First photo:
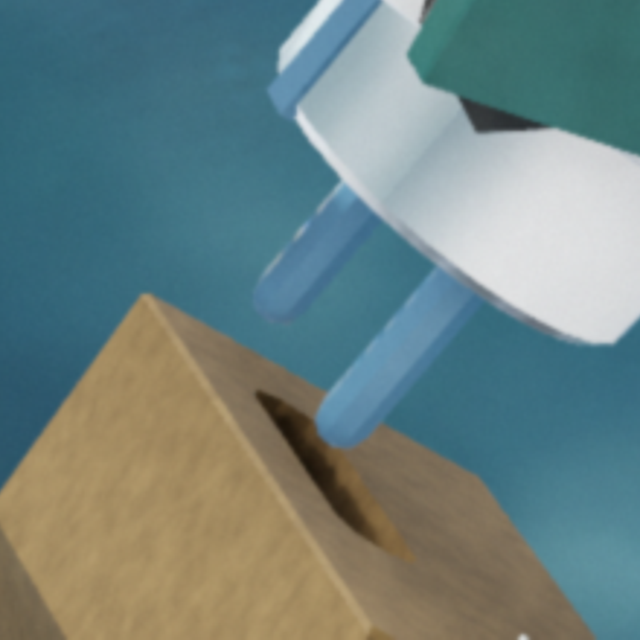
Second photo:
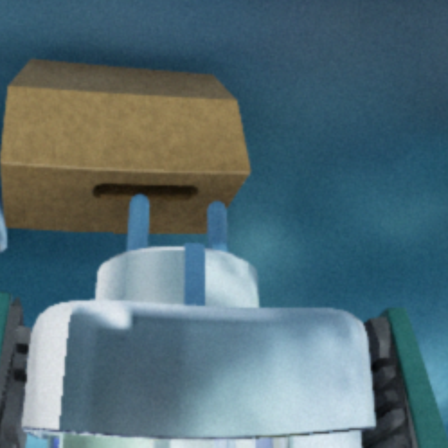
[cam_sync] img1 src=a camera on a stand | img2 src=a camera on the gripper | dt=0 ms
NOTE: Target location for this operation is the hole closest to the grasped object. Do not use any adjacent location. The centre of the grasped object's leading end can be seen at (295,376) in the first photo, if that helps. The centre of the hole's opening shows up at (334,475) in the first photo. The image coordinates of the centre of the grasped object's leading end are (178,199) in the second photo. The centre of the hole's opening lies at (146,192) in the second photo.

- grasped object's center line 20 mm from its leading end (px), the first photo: (451,194)
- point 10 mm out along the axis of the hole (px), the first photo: (405,376)
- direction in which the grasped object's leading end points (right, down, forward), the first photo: [-0.63, 0.74, 0.22]
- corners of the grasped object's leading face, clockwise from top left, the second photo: (133,191), (226,199), (221,206), (131,198)
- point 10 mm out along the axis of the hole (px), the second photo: (148,228)
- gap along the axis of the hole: 3.9 mm
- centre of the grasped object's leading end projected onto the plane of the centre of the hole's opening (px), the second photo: (177,185)
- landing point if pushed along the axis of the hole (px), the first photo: (268,414)

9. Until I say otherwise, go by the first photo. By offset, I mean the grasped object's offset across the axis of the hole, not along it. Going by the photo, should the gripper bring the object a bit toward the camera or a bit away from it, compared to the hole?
A bit toward the camera, 4.0 mm.

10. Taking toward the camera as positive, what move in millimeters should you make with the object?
4.0 mm

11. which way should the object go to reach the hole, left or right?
right

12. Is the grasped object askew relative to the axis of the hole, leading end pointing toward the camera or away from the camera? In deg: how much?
away, 4°

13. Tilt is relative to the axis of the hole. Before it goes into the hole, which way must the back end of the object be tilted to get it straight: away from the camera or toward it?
The back end must be tilted 4° away from the camera.

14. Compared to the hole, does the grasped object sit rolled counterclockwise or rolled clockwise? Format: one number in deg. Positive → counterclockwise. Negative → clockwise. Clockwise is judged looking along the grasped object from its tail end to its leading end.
2

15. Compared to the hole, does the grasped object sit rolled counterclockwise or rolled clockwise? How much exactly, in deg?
counterclockwise, 2°
